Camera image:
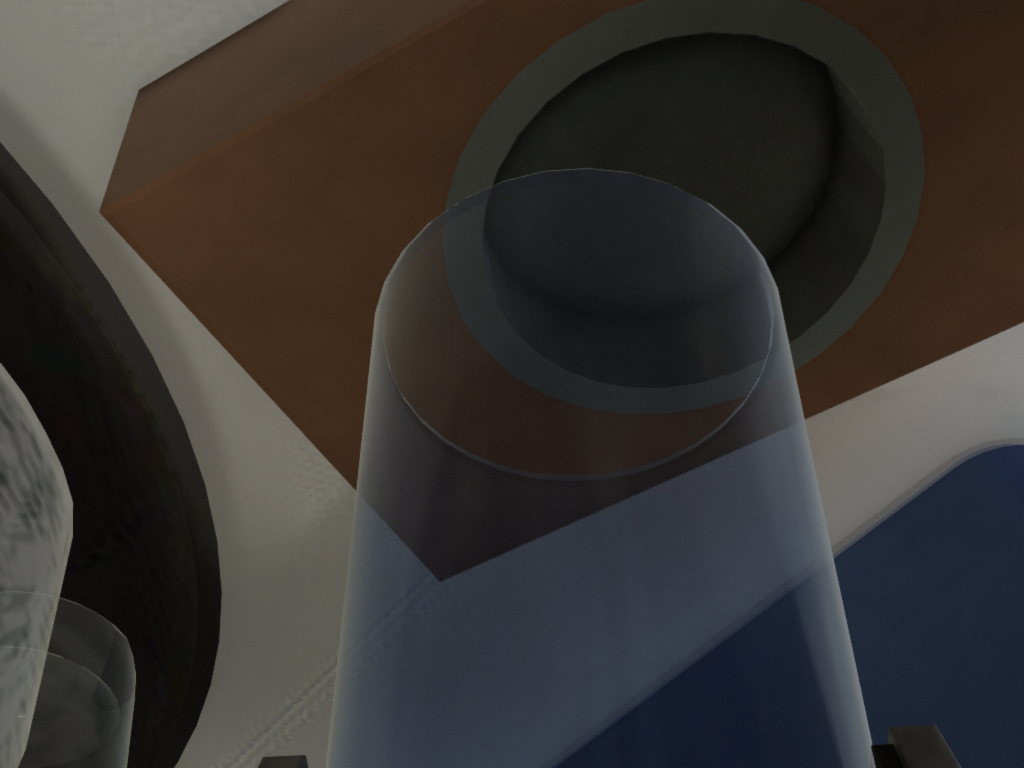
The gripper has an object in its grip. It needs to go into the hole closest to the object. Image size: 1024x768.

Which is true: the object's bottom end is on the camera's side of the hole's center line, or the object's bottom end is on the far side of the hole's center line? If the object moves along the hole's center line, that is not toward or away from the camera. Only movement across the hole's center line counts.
Far side

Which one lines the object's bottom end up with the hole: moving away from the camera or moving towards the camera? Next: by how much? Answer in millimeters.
Towards, 5.9 mm

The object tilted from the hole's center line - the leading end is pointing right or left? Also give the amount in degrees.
Right, 8°

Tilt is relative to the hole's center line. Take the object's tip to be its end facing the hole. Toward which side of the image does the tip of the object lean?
Right

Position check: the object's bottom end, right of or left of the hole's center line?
Left

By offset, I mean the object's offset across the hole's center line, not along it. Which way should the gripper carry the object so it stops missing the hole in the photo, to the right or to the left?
It should carry it to the right.
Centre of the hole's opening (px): (685, 230)
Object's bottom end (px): (576, 339)
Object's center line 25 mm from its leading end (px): (581, 452)
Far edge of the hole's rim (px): (728, 374)
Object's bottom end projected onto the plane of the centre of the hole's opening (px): (567, 305)
